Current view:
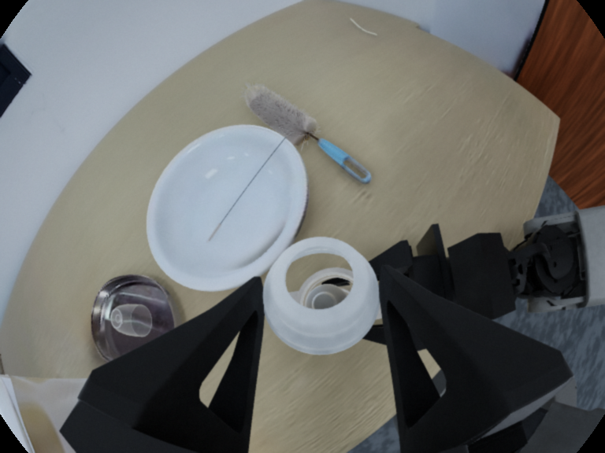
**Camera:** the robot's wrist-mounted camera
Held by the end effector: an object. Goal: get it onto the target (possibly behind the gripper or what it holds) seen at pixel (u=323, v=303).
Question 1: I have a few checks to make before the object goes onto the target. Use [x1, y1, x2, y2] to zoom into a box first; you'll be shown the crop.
[210, 230, 390, 410]
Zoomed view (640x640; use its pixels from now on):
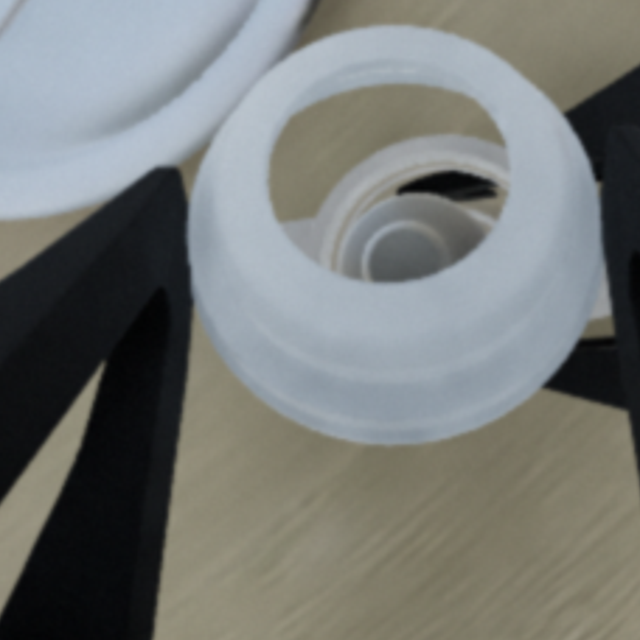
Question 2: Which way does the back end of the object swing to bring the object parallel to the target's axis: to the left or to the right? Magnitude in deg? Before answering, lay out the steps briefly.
Leading end at (395, 242)
20 mm back along its center line: (389, 179)
If it were straight, that would be at (377, 230)
The difference has a component of 12.7 px to the right
At about 9.61 px/mm, that's 12.7 / 9.61 = 1.3 mm
Its back end leans asin(1.3 / 20) = 4° that way, so its leading end points to the left
Answer: Left, 4°
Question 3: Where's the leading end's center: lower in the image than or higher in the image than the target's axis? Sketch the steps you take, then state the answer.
Leading end at (395, 242), target at (404, 263)
Gap along the axis ≈ 8.2 mm
Pushed straight on, it lands at (401, 245)
Its miss has a component of 17.9 px toward the top of the picture
Scale that way ≈ 7.33 px/mm
Offset = 17.9 / 7.33 = 2.4 mm
Answer: Higher
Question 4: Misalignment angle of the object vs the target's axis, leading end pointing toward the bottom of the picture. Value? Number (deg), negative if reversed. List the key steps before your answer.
Leading end at (395, 242)
20 mm back along its center line: (389, 179)
If it were straight, that would be at (377, 230)
The difference has a component of 51.5 px toward the top of the picture
At about 9.48 px/mm, that's 51.5 / 9.48 = 5.4 mm
Its back end leans asin(5.4 / 20) = 16° that way, so its leading end points toward the bottom of the picture
Answer: 16
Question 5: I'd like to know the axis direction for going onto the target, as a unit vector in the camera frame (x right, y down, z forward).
[0.17, 0.34, 0.92]
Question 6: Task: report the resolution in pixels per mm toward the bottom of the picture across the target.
7.3
